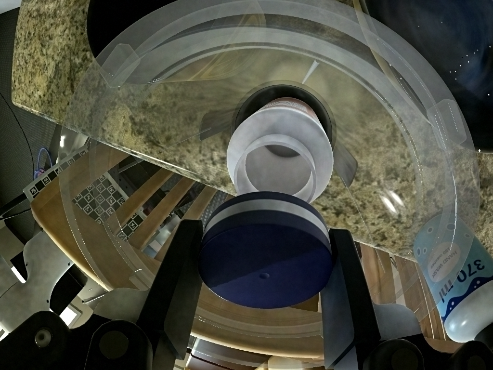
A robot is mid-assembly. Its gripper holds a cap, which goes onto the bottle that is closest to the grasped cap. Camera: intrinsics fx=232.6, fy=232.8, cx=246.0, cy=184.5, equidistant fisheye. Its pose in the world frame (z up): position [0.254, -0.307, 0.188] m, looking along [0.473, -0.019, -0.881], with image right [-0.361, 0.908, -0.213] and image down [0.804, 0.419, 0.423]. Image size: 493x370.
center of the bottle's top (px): (274, 182)
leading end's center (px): (266, 243)
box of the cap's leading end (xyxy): [204, 190, 327, 280]
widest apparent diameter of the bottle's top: 83 px
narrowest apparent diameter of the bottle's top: 75 px
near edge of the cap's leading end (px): (279, 191)
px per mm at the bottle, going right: 2.7
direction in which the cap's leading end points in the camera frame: [0.09, -0.50, 0.86]
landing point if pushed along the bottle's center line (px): (273, 209)

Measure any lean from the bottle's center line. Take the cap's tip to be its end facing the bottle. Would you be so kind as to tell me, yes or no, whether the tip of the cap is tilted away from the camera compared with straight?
No

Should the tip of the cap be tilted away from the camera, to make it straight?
Yes

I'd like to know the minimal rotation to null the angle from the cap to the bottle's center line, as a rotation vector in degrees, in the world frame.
[8, -2, 0]

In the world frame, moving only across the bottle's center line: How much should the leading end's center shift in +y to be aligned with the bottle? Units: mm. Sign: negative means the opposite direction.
-4.7

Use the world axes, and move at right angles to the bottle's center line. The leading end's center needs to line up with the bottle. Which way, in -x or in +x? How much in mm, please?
-x, 10.8 mm

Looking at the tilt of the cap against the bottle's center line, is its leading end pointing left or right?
left

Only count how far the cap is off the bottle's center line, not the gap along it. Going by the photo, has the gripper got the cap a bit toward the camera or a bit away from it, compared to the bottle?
A bit away from the camera, 11.6 mm.

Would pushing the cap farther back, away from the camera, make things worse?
Yes

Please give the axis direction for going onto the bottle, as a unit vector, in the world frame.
[0.00, 0.00, -1.00]
